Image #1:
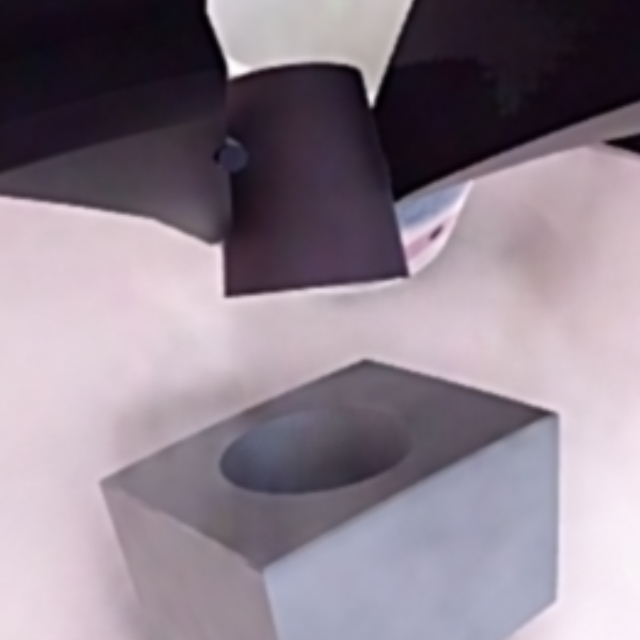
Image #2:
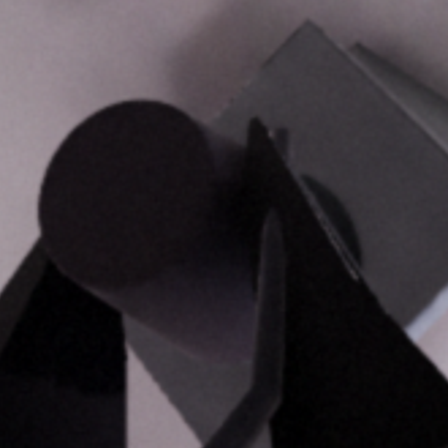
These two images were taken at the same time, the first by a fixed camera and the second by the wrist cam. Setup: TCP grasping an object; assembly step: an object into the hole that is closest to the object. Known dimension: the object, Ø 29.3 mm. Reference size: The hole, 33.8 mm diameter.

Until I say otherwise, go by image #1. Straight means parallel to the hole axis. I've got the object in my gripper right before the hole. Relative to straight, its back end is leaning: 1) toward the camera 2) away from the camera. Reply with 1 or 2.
2

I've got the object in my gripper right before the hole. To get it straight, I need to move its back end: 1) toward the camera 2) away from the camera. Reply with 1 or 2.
1

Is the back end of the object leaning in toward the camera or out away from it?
away

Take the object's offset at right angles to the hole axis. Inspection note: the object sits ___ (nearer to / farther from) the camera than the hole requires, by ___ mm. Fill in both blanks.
Farther from, 1.3 mm

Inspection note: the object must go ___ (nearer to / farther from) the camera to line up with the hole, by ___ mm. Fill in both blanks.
Nearer to, 1.3 mm

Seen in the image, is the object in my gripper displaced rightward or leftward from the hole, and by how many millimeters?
Rightward, 4.4 mm

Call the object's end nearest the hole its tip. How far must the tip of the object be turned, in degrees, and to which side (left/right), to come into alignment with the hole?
3 degrees, right

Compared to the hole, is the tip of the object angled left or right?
Left.
